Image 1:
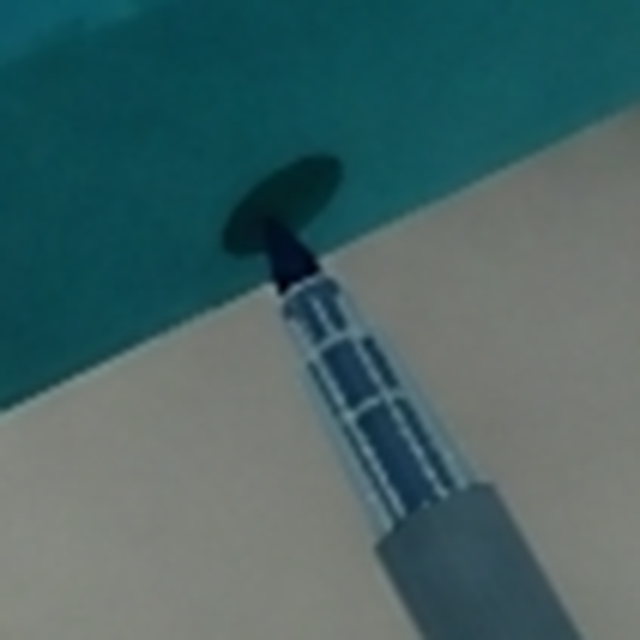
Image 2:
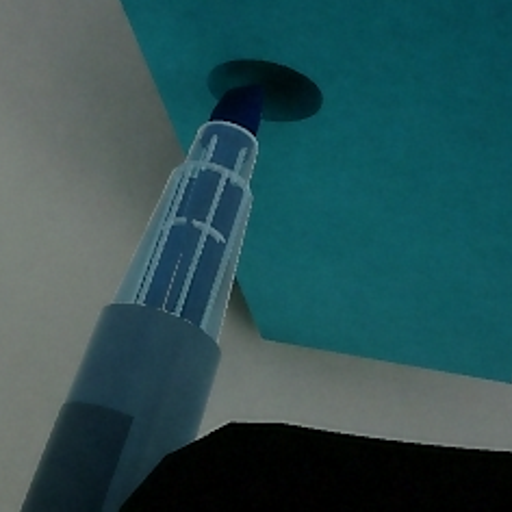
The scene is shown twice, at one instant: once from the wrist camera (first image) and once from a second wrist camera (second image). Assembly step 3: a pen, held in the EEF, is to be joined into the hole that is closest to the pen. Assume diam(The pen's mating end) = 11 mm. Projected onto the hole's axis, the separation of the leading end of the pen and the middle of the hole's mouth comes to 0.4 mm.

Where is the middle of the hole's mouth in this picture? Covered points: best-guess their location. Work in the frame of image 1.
(282, 207)
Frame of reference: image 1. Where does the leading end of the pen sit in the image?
(270, 227)
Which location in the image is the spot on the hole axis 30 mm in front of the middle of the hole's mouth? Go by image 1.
(505, 507)
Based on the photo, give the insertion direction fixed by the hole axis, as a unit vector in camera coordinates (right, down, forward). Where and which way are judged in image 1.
[-0.58, -0.80, 0.12]
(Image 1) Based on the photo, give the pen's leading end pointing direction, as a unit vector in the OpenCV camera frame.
[-0.49, -0.87, 0.11]
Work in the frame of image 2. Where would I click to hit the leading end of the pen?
(246, 87)
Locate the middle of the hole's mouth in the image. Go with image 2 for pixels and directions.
(264, 92)
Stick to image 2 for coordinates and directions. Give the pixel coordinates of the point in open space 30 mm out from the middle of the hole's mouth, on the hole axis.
(197, 388)
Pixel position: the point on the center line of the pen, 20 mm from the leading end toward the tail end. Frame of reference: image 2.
(185, 263)
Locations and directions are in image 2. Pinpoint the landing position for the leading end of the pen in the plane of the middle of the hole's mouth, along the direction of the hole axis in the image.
(247, 84)
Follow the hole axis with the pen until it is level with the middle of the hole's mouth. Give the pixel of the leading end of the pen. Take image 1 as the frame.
(267, 223)
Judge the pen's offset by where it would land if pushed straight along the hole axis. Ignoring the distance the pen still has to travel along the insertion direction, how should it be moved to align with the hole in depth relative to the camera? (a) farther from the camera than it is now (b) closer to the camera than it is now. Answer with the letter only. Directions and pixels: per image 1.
b
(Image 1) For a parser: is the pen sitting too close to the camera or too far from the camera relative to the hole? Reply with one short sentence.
It is too far from the camera.
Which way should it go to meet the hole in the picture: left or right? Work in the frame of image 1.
Right
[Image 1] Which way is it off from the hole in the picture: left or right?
Left
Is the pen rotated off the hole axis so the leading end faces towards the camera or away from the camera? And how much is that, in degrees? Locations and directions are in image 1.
1° towards
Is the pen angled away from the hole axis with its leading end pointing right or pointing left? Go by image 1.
Right
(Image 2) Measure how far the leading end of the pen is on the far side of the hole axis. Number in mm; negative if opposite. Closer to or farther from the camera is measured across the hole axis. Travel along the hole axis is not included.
-0.8
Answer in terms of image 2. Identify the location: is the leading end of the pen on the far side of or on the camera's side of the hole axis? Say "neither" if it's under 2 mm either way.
neither
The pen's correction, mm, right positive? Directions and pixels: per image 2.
1.7 mm
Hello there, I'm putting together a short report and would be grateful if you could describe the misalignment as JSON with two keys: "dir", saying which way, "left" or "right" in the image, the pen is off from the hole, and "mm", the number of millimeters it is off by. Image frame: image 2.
{"dir": "left", "mm": 1.7}
